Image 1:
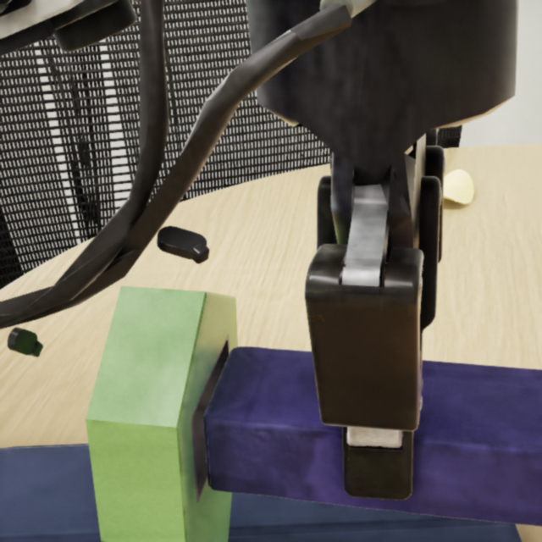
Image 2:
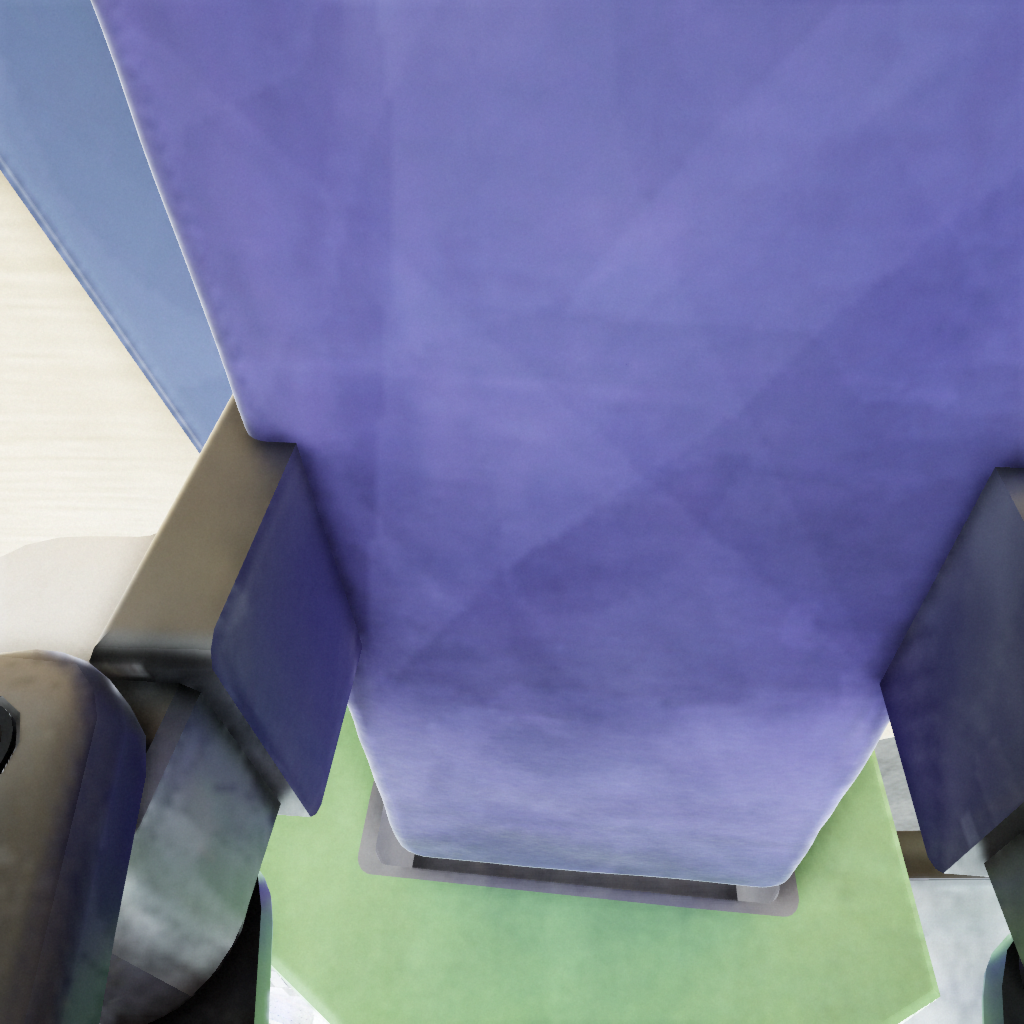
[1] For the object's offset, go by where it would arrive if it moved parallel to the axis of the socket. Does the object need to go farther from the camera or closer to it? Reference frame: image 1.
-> Farther from the camera, by 3 mm.
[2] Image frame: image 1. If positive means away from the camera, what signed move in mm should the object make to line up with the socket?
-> +3 mm
